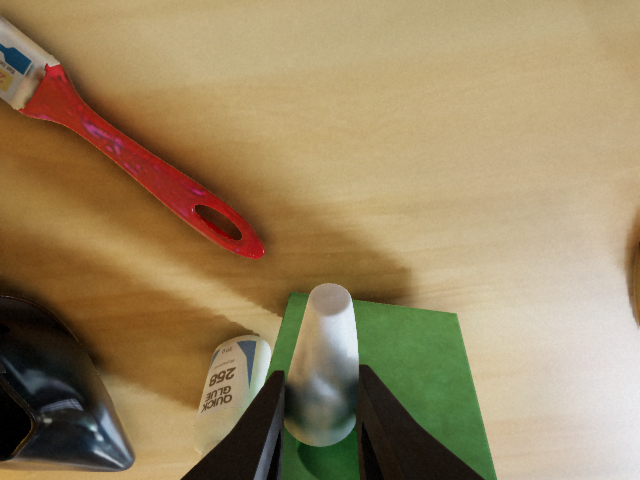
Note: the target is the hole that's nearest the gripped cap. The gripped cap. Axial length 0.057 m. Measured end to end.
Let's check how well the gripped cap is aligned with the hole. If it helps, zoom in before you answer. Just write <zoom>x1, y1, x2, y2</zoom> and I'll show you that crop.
<zoom>60, 90, 450, 480</zoom>
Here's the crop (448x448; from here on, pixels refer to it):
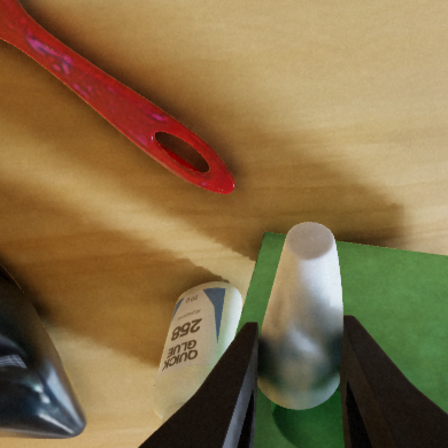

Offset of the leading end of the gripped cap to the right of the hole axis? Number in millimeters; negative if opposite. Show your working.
Leading end at x=297, y=366, hole at x=321, y=403
Gap along the axis ≈ 17.2 mm
Pushed straight in, it lands at x=293, y=401
Its miss has a component of 27.8 px to the left
Scale that way ≈ 3.48 px/mm
Offset = 27.8 / 3.48 = 8.0 mm
Answer: -8.0

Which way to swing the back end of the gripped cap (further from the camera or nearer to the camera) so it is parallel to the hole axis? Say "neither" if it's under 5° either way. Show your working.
Leading end at x=297, y=366
50 mm back along its center line: x=308, y=259
If it were straight, that would be at x=312, y=222
The difference has a component of 33.9 px nearer to the camera
At about 3.43 px/mm, that's 33.9 / 3.43 = 9.9 mm
Its back end leans asin(9.9 / 50) = 11° that way, so its leading end points further from the camera
Answer: Further

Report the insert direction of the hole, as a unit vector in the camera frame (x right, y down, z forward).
[-0.06, 0.83, 0.55]

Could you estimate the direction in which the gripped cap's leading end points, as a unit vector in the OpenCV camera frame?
[-0.04, 0.71, 0.71]

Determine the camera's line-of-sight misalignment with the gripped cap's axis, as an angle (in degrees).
22°

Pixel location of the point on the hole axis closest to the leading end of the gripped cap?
x=327, y=368
